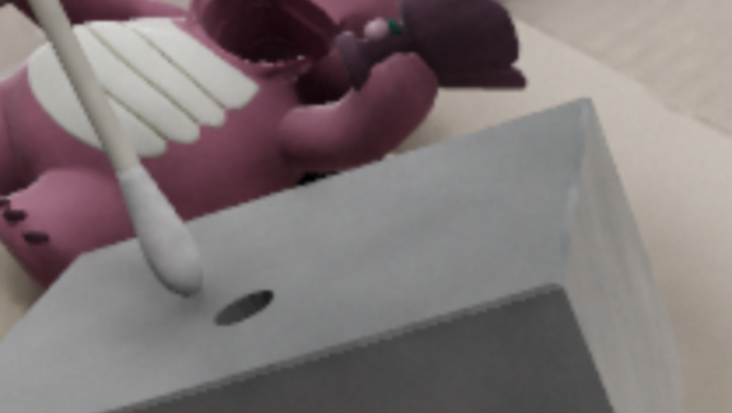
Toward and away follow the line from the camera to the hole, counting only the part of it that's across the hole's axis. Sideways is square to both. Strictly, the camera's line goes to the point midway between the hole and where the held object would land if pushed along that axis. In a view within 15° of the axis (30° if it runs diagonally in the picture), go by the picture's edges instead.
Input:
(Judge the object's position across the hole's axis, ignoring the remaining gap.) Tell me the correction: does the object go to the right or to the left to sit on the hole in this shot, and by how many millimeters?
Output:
To the right, 4 millimeters
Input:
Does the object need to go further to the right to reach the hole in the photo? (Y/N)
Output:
Y
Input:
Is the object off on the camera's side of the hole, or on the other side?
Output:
the other side
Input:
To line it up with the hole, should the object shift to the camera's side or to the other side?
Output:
the camera's side
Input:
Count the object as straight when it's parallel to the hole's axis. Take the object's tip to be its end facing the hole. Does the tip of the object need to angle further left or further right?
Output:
Further right
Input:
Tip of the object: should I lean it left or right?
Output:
Right.
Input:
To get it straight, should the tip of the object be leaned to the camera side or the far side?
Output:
Lean it 6° to the far side.
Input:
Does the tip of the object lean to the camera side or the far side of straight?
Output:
It leans to the camera side, by 6°.
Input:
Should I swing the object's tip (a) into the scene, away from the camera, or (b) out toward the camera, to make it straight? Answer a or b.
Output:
a
